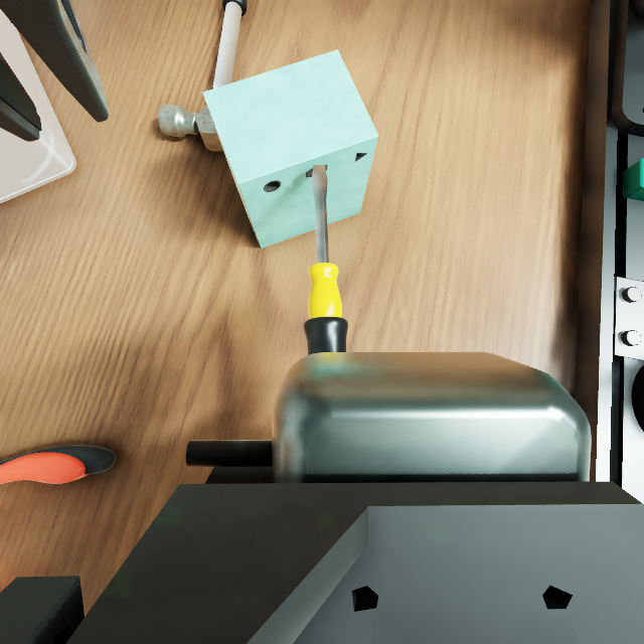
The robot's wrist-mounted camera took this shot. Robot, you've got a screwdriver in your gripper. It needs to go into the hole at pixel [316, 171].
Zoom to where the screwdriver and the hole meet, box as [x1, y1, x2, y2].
[270, 110, 410, 250]
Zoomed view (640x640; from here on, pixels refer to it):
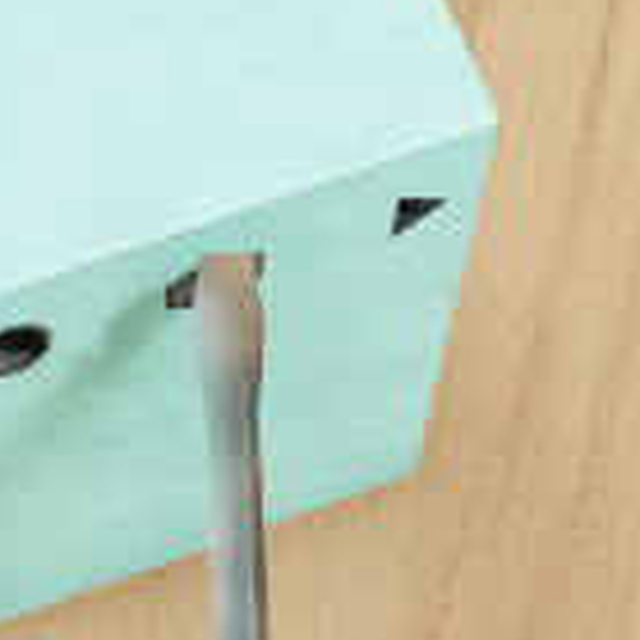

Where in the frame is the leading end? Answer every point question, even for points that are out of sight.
(225, 255)

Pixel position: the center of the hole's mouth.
(214, 281)

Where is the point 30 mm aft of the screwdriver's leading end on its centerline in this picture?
(237, 554)

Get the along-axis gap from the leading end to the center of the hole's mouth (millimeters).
3.8 mm

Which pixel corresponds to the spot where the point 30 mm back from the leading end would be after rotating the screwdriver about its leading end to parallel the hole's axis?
(346, 532)

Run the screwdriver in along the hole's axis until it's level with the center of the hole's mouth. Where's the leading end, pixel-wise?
(210, 222)

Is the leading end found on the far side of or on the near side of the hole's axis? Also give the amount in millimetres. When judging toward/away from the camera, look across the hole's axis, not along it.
near side, 9.8 mm

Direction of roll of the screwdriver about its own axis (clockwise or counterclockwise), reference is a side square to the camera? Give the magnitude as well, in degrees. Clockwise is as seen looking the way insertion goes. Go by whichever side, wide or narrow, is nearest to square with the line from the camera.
Can't tell exactly from this view: probably between 14° clockwise and 16° counterclockwise. I'd look again from closer, or from another side.

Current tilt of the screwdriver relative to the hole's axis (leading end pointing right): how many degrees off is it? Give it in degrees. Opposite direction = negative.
19

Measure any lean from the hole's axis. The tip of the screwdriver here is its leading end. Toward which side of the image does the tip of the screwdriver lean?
Right
